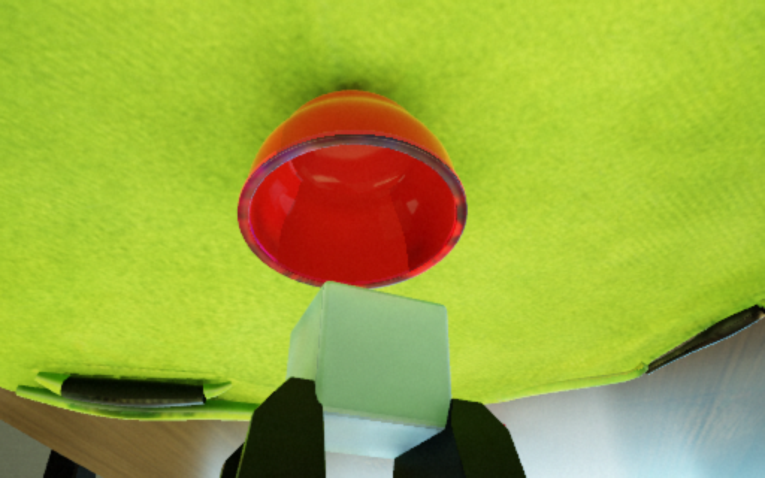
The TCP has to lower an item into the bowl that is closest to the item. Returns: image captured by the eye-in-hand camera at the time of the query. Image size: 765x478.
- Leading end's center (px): (365, 316)
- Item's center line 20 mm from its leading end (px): (362, 418)
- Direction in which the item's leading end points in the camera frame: [0.01, -0.83, 0.55]
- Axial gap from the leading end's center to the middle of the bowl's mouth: 18 mm
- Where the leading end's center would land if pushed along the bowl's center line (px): (362, 246)
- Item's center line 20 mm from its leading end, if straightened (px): (369, 413)

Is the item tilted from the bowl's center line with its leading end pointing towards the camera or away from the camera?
Towards

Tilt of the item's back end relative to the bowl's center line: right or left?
Left

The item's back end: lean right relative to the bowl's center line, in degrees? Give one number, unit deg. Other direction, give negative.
-4

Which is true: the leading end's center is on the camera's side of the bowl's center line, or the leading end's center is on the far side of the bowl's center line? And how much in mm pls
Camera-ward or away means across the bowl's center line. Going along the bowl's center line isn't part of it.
Far side, 7 mm

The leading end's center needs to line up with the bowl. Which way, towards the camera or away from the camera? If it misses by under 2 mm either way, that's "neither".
Towards
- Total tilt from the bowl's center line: 8°
